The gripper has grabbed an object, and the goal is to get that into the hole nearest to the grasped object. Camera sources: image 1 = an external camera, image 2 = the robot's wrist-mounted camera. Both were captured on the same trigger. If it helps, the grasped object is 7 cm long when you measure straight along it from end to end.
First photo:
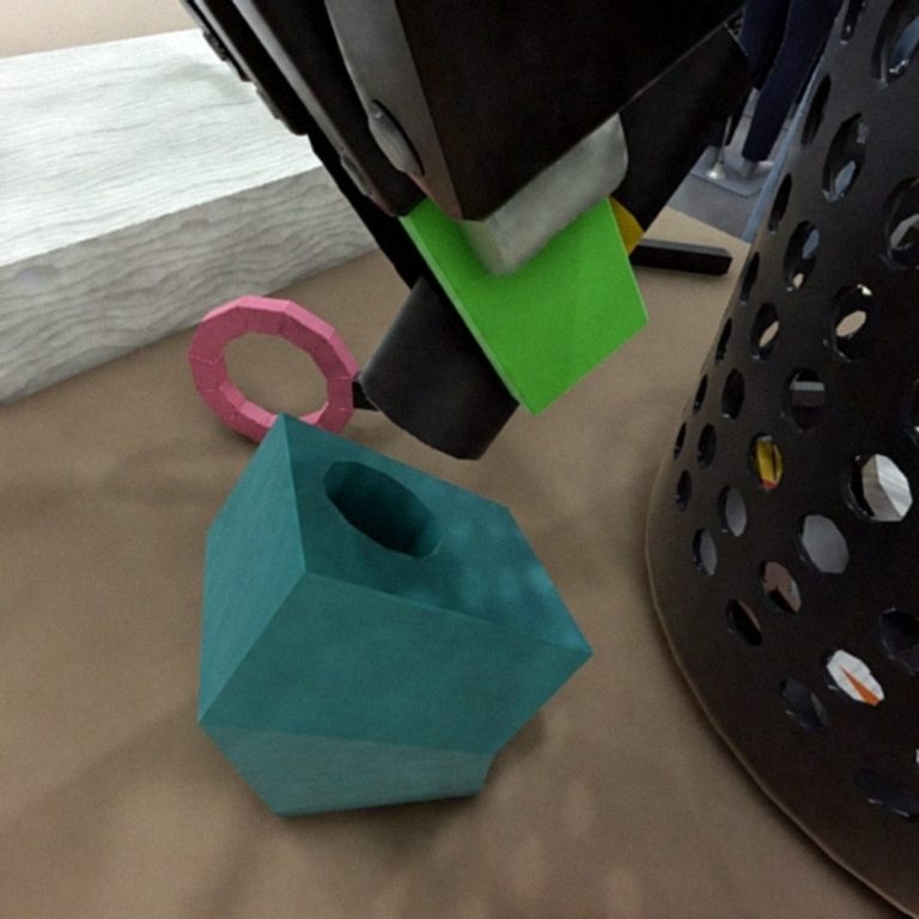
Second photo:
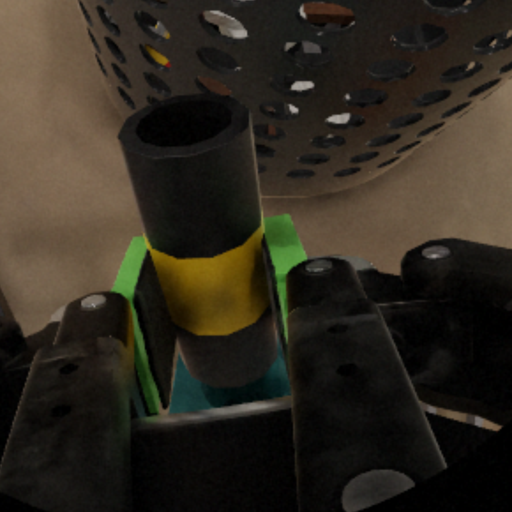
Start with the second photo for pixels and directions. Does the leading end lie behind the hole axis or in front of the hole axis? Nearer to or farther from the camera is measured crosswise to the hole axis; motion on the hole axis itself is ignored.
In front
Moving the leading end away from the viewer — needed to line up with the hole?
Yes
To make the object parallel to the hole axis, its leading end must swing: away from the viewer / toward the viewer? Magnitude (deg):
0 deg
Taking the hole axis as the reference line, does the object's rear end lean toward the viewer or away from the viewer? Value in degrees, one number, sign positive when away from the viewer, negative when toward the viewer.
0
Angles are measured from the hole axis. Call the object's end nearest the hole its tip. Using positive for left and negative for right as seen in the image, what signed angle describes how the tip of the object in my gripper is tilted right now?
-2°
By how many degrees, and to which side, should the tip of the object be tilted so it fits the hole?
2° to the left
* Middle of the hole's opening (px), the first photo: [384, 506]
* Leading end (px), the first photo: [421, 416]
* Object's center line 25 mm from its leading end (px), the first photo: [500, 299]
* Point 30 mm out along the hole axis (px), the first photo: [474, 383]
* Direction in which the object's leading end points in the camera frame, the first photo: [-0.56, 0.77, 0.30]
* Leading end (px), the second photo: [230, 349]
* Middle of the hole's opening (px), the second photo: [245, 378]
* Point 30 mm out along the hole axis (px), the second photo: [234, 313]
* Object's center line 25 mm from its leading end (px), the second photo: [216, 286]
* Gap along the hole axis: 19.3 mm
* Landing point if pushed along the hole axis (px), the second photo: [237, 388]
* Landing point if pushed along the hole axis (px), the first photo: [366, 493]
